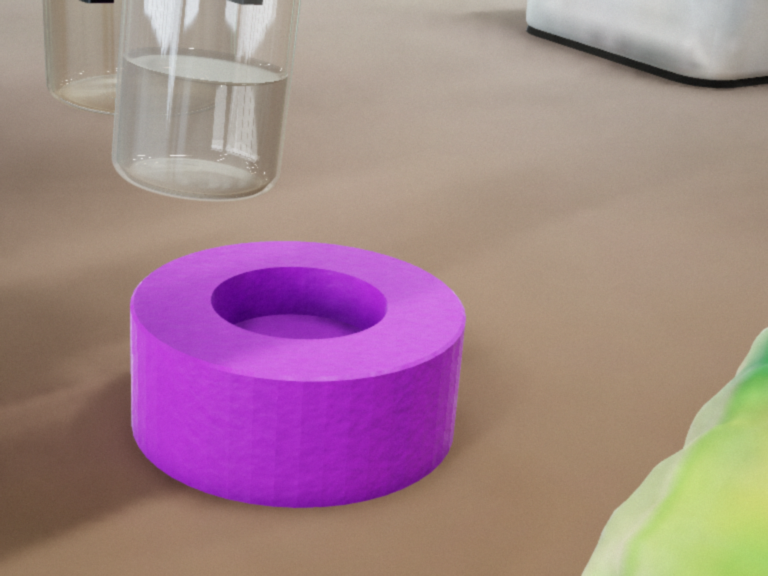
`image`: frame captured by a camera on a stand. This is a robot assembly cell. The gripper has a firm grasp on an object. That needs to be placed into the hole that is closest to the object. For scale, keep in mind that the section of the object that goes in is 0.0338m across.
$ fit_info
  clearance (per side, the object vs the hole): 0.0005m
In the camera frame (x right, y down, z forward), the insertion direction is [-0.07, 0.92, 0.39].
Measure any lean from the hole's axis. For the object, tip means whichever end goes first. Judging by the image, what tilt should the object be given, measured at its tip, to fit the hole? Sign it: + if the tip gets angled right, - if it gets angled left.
4°

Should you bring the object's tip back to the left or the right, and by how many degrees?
The right, 4°

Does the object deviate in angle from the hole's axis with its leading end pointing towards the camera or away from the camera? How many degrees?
towards, 3 degrees

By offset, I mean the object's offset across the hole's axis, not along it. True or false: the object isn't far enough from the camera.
False

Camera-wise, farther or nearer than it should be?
Farther

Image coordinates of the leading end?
[195, 181]

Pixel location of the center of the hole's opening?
[300, 300]

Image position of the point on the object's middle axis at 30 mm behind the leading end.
[209, 33]

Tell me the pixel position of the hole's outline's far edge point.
[297, 266]

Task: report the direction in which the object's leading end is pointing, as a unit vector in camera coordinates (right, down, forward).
[-0.14, 0.93, 0.34]

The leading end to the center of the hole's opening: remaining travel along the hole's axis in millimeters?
17 mm

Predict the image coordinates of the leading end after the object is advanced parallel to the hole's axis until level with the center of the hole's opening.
[194, 261]
